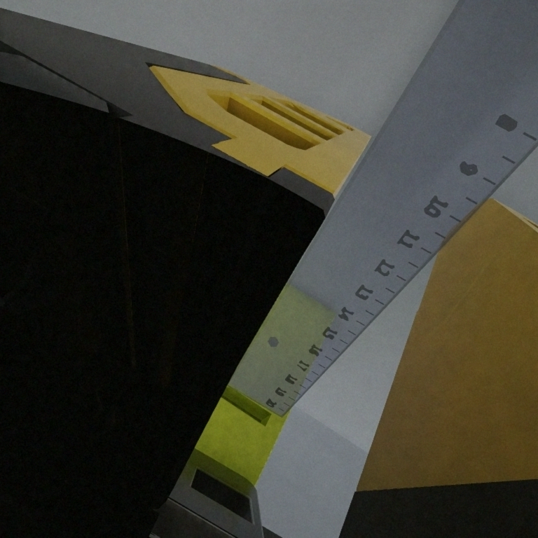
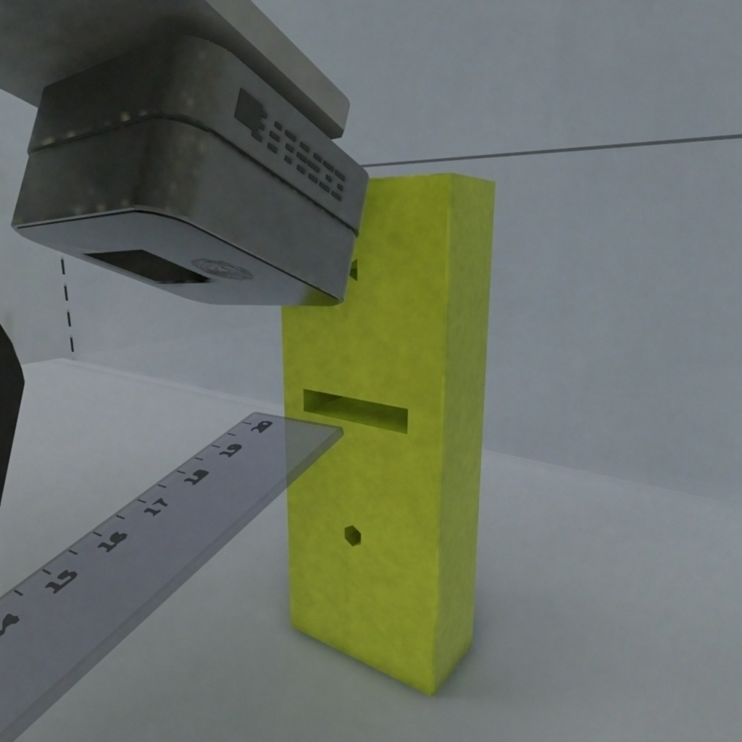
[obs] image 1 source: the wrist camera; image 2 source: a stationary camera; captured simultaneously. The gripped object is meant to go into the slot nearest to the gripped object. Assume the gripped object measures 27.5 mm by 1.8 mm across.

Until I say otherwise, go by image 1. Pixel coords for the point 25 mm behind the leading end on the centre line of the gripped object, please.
[277, 369]

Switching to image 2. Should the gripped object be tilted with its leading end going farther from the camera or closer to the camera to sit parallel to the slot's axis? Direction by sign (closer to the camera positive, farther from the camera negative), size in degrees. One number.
-7

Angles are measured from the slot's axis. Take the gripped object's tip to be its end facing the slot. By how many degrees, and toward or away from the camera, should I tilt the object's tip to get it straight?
7 degrees, away from the camera.

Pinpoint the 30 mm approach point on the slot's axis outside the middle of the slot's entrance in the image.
[266, 444]

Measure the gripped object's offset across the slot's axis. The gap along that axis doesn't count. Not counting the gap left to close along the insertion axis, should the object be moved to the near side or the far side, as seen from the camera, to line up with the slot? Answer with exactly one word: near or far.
near

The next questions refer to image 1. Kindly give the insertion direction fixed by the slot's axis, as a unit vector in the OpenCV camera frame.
[-0.26, 0.52, 0.81]

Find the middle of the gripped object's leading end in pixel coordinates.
[254, 399]

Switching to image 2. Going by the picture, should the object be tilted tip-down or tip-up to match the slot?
tip-down

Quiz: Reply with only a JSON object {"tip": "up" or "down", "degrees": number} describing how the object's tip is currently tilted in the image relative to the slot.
{"tip": "up", "degrees": 15}

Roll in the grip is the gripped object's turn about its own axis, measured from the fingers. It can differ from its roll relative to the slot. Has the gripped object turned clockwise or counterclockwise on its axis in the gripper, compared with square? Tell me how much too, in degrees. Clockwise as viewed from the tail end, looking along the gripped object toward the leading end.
1° clockwise

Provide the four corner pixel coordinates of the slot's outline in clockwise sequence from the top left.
[303, 388], [408, 408], [407, 434], [303, 411]

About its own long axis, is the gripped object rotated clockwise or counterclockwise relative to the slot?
counterclockwise

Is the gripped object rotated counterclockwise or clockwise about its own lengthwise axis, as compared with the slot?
counterclockwise

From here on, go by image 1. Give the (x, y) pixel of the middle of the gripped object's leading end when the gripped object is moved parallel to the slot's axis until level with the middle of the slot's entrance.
[246, 406]

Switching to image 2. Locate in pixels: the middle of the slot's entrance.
[352, 410]

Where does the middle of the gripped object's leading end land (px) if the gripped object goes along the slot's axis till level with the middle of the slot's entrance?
[338, 406]

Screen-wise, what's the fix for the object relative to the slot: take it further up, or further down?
Take it further down on the screen.

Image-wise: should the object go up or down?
Down

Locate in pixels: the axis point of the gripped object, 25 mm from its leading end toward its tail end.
[218, 486]

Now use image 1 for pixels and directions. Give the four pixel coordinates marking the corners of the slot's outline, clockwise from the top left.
[214, 376], [271, 413], [265, 426], [206, 387]

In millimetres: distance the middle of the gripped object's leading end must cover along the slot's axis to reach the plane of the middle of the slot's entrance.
15.6 mm

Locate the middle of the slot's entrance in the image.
[239, 400]

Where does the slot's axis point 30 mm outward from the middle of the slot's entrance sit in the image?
[253, 384]

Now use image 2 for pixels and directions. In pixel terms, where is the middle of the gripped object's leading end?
[297, 421]

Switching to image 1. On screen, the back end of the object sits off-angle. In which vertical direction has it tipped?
Up

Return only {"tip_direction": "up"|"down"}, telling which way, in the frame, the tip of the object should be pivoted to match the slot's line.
{"tip_direction": "up"}
